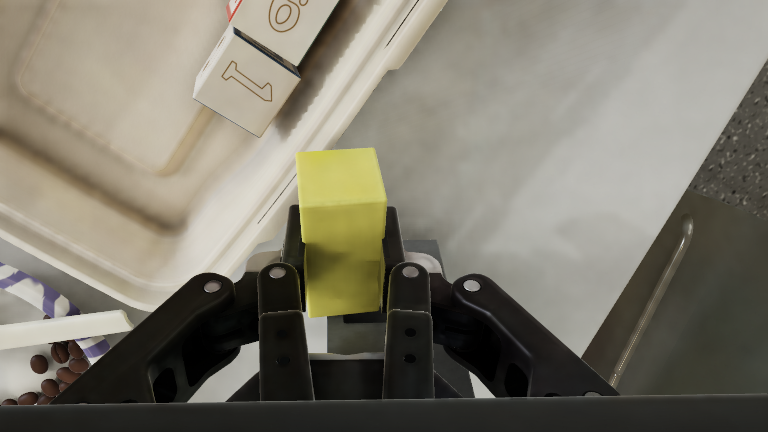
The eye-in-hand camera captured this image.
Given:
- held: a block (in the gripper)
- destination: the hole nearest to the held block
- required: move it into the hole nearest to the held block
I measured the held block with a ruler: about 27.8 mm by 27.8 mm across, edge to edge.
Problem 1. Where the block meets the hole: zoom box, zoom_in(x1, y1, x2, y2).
zoom_in(250, 100, 500, 350)
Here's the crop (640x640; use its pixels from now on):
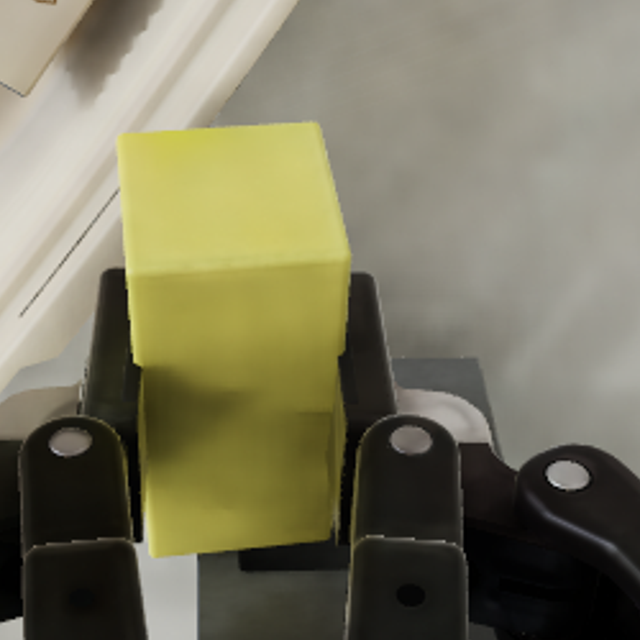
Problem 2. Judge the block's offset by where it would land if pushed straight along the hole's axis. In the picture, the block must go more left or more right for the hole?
More right
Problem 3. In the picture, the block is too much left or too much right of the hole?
Too much left
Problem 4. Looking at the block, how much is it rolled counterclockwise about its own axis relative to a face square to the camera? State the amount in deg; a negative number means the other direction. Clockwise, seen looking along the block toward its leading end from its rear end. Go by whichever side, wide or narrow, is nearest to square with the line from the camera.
5.6
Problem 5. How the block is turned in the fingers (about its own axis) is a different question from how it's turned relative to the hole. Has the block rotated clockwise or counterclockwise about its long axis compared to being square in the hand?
Counterclockwise
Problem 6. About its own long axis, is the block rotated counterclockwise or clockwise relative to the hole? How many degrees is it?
Counterclockwise, 4.9°
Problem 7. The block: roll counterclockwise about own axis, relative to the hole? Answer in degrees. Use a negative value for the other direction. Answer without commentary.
4.9
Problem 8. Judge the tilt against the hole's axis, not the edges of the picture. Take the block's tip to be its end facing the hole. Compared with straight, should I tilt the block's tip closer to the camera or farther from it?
Closer to the camera.
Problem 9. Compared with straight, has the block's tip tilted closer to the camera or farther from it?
Farther from the camera.
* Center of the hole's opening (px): (328, 500)
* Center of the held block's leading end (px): (231, 479)
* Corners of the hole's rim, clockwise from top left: (235, 438), (408, 435), (430, 567), (239, 572)
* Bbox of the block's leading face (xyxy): [138, 406, 331, 561]
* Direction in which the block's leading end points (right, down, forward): [-0.05, 0.71, 0.70]
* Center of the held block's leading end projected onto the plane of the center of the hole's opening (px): (231, 490)
